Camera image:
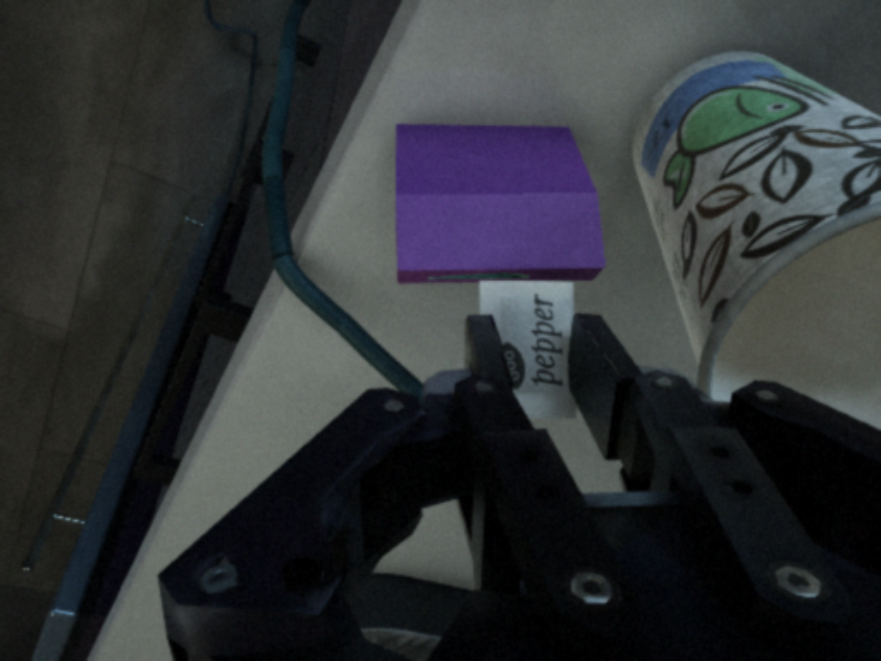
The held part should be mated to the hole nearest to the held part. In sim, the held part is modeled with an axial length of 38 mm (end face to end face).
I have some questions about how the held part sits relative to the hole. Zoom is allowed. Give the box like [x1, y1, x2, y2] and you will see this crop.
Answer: [360, 140, 720, 500]
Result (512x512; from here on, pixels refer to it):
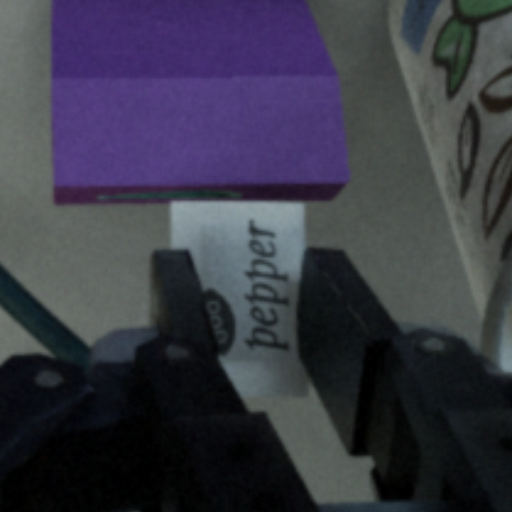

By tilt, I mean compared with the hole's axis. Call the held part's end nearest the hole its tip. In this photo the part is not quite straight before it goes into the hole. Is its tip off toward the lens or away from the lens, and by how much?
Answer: Toward the lens, 6°

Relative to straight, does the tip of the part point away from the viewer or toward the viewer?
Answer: toward

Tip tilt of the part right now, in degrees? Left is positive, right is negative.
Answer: -3°

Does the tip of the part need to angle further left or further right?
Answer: Further left

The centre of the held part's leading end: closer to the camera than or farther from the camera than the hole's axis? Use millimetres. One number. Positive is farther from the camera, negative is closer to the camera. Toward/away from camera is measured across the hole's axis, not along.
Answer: -11

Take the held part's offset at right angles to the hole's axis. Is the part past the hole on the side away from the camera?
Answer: No
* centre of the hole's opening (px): x=166, y=194
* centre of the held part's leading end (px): x=238, y=201
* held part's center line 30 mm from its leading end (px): x=241, y=354
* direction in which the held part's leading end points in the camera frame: [0.00, -0.99, 0.14]
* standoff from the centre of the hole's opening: 6 mm
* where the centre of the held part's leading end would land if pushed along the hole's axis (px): x=235, y=171
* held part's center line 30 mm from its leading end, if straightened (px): x=250, y=352
